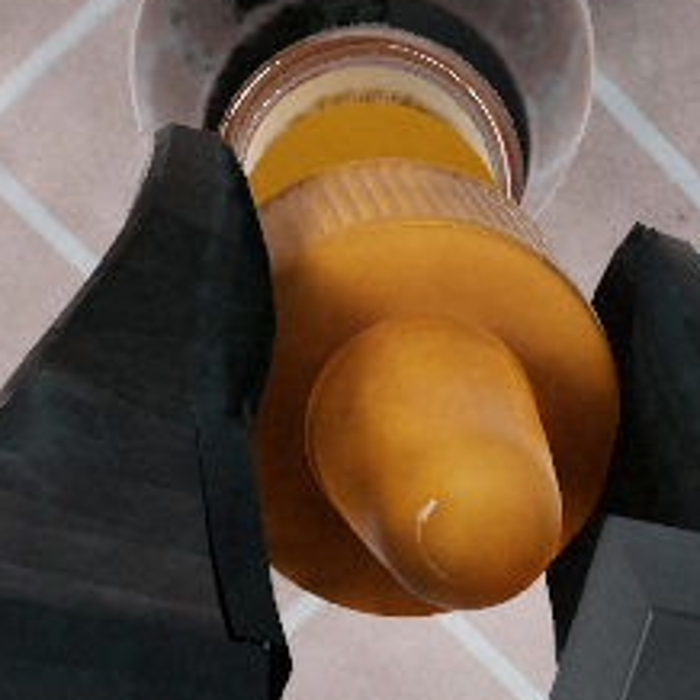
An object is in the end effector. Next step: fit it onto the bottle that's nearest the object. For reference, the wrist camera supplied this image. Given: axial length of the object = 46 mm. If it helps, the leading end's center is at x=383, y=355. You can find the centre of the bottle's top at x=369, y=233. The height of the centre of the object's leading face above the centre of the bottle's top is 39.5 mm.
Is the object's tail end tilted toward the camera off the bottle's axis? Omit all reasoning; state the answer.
Yes
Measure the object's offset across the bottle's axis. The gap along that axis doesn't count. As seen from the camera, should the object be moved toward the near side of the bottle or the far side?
far
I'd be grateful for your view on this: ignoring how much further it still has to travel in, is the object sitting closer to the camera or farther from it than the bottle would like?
closer
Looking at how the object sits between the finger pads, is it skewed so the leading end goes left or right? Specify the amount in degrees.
Right, 1°
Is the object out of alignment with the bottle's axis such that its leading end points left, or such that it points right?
Left
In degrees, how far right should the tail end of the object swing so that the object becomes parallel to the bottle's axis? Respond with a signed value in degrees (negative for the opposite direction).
-6
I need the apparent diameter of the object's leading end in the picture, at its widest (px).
405 px
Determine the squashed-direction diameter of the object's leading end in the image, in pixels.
384 px
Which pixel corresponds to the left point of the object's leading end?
x=179, y=370
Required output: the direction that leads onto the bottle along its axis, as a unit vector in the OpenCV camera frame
[-0.09, -0.28, 0.95]
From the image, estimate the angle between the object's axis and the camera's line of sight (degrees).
16°
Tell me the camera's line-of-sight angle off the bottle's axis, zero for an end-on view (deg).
17°
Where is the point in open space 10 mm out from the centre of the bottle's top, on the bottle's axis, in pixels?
x=371, y=265
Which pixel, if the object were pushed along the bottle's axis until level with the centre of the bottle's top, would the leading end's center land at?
x=376, y=216
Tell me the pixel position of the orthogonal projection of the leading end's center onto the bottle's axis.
x=375, y=376
